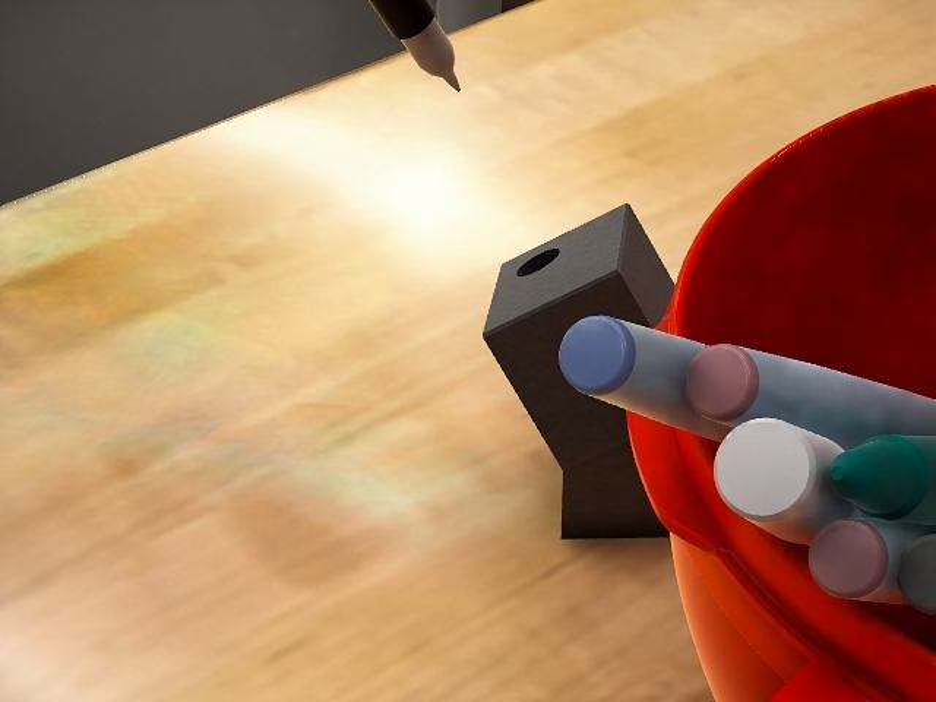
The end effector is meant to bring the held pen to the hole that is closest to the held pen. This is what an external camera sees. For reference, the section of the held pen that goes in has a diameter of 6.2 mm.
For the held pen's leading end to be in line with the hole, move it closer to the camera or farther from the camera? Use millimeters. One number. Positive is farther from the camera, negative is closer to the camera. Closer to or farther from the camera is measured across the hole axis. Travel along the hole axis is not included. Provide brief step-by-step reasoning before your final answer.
Leading end at [459, 90], hole at [538, 262]
Gap along the axis ≈ 31.7 mm
Pushed straight in, it lands at [557, 260]
Its miss has a component of 8.2 px closer to the camera
Scale that way ≈ 1.79 px/mm
Offset = 8.2 / 1.79 = 4.6 mm
Final answer: +4.6
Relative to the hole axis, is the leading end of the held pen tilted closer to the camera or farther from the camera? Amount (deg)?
22° farther
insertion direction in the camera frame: [0.49, 0.82, 0.30]
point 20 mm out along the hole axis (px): [476, 157]
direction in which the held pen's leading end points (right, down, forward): [0.46, 0.62, 0.64]
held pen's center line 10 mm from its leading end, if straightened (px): [426, 35]
